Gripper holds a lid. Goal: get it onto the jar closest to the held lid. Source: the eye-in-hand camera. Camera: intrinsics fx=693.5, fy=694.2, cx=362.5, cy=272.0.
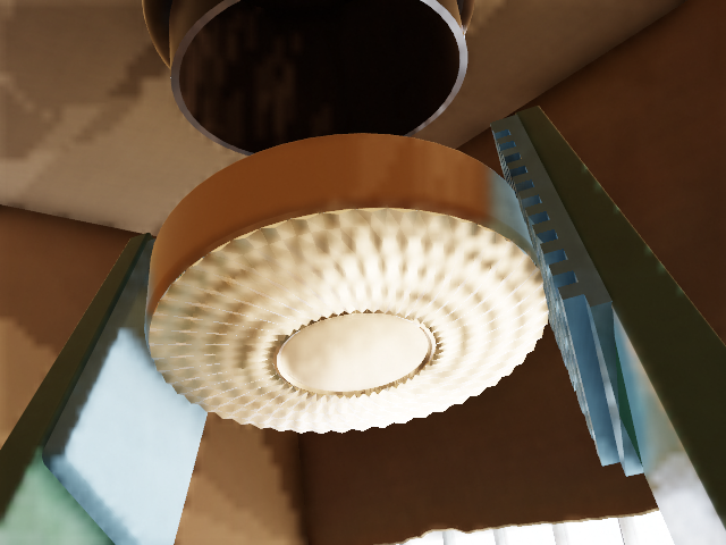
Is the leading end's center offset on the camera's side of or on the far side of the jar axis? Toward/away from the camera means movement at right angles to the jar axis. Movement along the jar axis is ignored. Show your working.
Leading end at (345,276), jar at (322,85)
Gap along the axis ≈ 31.4 mm
Pushed straight on, it lands at (323,98)
Its miss has a component of 12.9 px away from the camera
Scale that way ≈ 3.81 px/mm
Offset = 12.9 / 3.81 = 3.4 mm
So: Far side
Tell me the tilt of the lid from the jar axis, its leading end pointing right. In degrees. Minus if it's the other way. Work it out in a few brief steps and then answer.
Leading end at (345,276)
10 mm back along its center line: (352,333)
If it were straight, that would be at (353,341)
The difference has a component of 0.2 px left
At about 7.16 px/mm, that's 0.2 / 7.16 = 0.0 mm
Its tail end leans asin(0.0 / 10) = 0° that way
So: 0
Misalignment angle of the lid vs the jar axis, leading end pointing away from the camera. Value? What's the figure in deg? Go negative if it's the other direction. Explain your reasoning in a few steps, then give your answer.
If it were straight, the lid would be seen about 69° from end-on
It's seen about 53° from end-on
Its tail end leans 69 - 53 = 16° towards the camera, so its leading end points away from the camera
So: +16
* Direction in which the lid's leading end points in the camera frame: [-0.11, -0.79, 0.61]
